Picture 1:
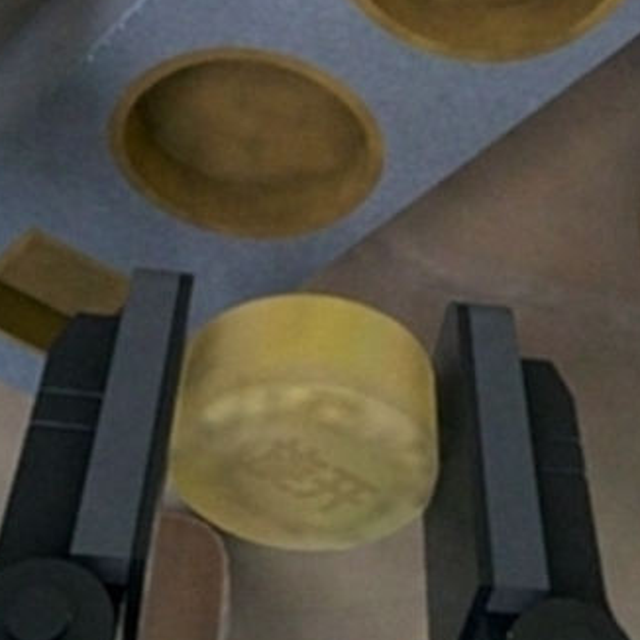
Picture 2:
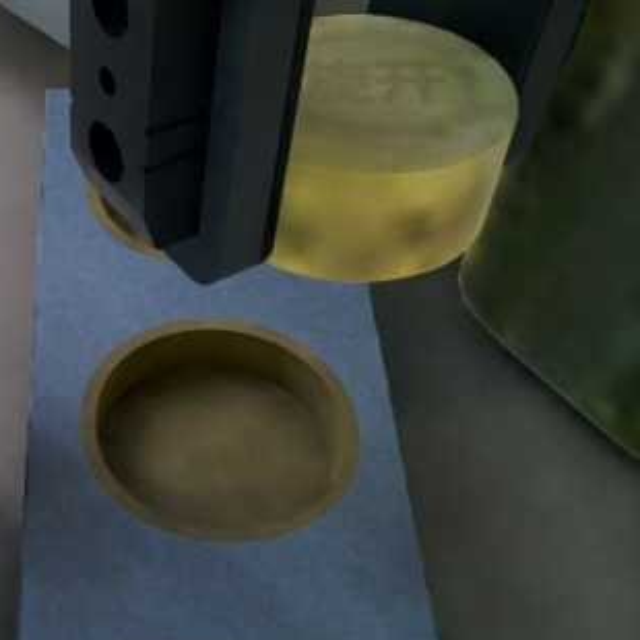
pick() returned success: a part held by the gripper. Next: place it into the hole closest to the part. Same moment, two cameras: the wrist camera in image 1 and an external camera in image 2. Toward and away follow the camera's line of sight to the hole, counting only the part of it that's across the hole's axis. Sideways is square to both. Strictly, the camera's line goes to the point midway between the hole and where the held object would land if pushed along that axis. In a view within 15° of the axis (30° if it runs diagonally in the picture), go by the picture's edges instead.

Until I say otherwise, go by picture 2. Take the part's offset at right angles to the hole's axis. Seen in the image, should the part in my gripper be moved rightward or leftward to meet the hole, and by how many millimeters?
Leftward, 7.2 mm
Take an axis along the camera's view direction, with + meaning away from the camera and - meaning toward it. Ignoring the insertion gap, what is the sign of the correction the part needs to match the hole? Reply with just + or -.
-
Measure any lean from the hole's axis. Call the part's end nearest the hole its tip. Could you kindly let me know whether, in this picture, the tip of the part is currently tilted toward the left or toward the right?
The tip is tilted toward the right.
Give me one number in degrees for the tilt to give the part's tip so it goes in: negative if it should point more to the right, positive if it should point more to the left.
+3°
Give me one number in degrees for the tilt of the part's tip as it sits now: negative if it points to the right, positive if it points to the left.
-3°
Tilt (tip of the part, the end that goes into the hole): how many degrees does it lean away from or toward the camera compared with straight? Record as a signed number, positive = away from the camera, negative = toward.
-3°
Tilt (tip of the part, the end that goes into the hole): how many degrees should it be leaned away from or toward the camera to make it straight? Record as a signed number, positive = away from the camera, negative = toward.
3°
